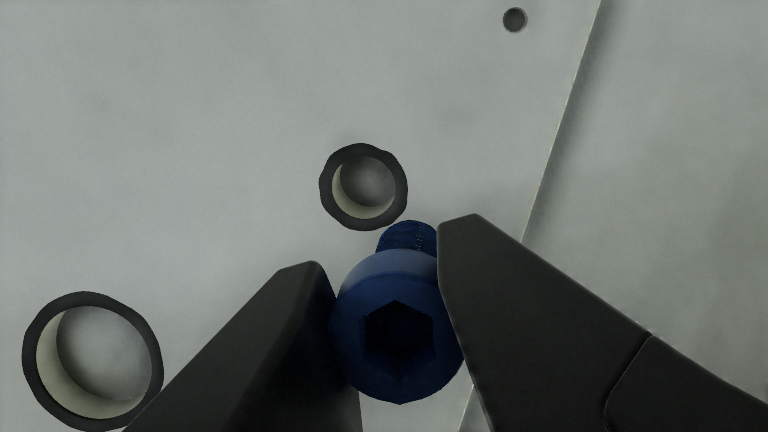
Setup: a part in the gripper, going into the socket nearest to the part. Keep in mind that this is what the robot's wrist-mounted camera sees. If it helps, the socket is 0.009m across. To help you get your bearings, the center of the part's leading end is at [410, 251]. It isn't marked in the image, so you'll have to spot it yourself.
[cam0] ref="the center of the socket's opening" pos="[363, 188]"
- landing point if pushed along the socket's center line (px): [418, 216]
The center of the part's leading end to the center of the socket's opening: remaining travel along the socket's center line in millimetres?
Hard to tell from nearly end-on: roughly 14 to 28 mm. A look from the side would settle it.
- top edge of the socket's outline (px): [363, 155]
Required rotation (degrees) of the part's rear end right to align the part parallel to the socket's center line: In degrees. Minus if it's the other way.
-1
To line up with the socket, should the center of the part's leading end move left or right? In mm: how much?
7.8 mm left
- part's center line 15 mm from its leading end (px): [404, 292]
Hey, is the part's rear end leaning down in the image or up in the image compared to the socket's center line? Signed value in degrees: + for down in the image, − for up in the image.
2
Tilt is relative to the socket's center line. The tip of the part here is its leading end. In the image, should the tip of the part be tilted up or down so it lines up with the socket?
down
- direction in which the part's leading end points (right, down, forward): [0.07, -0.24, 0.97]
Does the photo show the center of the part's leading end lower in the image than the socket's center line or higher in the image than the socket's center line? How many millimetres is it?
3.9 mm lower
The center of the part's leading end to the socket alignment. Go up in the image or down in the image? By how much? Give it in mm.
3.9 mm up
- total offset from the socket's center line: 8.7 mm
